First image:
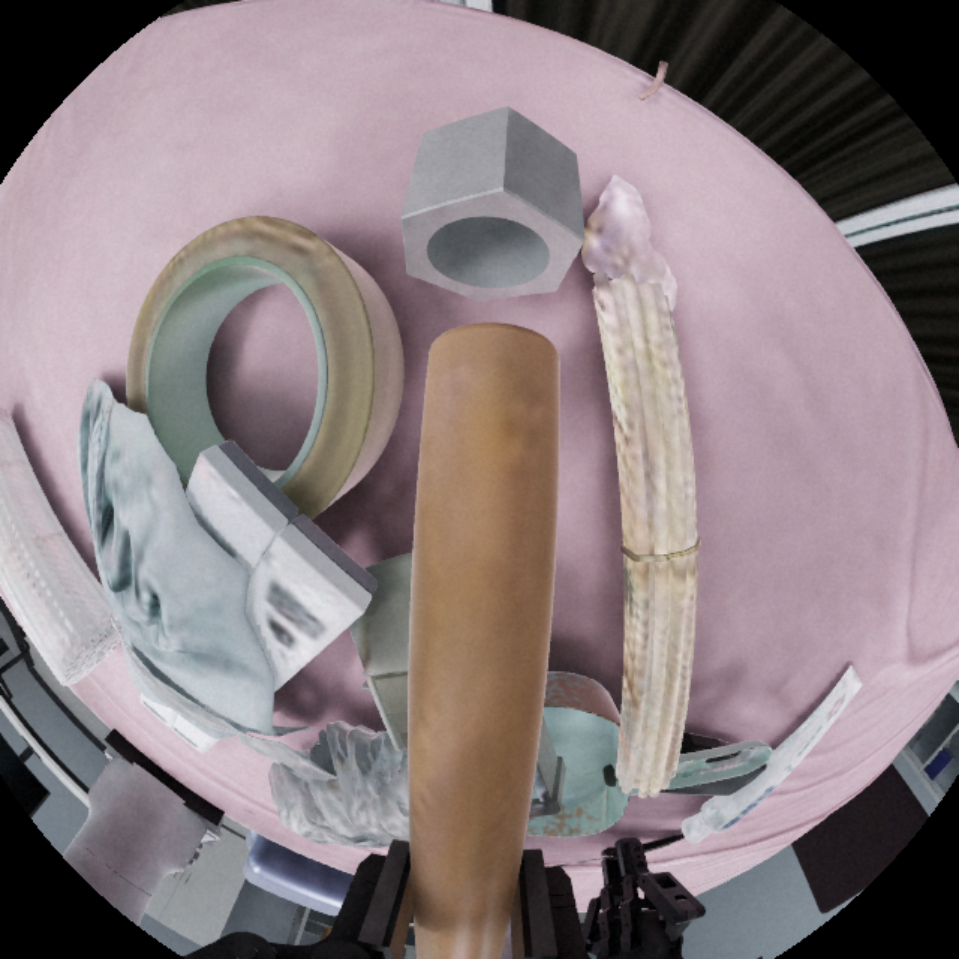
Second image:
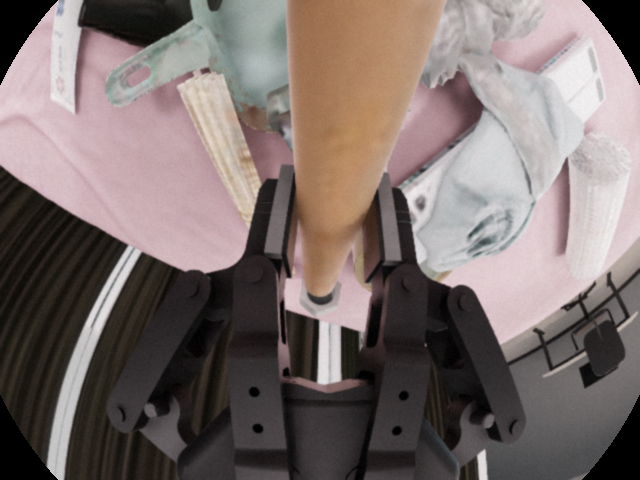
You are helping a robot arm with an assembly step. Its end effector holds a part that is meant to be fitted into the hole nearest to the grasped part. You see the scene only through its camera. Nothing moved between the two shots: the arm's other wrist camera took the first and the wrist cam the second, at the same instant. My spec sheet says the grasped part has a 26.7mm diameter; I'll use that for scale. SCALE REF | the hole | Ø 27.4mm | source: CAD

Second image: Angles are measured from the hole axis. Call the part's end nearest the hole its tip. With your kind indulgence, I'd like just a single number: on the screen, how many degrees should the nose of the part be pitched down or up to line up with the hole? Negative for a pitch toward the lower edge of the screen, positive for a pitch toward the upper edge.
-3°

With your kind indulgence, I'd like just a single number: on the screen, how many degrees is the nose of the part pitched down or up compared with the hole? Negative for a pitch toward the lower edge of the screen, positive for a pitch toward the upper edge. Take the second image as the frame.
+3°

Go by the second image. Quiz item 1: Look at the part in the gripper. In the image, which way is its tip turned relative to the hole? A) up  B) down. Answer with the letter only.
A

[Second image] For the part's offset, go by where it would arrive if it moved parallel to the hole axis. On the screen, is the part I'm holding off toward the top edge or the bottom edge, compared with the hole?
top

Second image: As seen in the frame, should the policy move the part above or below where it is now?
Below

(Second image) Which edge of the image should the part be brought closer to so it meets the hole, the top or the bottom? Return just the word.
bottom

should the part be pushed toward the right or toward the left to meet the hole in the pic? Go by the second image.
toward the right
